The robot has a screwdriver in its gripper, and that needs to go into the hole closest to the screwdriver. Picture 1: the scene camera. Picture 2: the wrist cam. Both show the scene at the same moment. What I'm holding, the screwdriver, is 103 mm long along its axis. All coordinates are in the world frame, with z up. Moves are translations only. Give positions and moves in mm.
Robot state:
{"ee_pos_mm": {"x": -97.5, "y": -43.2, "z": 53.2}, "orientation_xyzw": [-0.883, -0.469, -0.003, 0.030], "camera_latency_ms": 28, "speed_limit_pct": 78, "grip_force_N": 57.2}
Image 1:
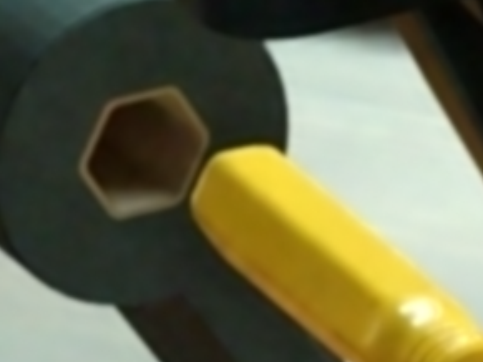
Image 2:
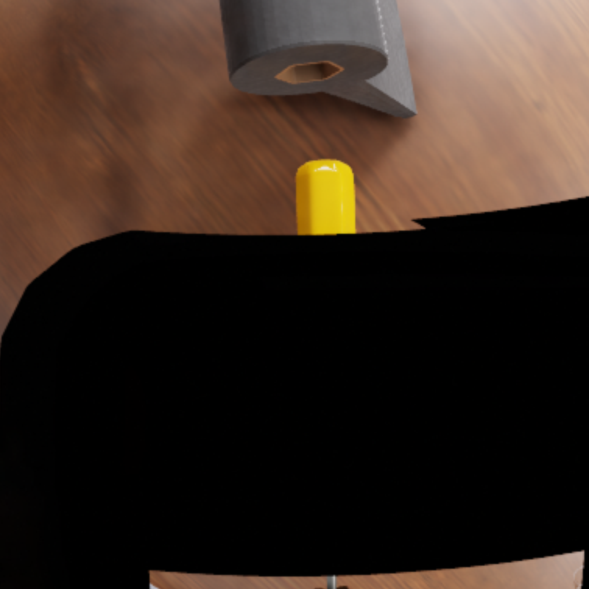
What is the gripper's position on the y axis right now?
-43.2

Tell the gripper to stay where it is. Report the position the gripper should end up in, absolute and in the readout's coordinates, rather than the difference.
{"x": -97.5, "y": -43.2, "z": 53.2}
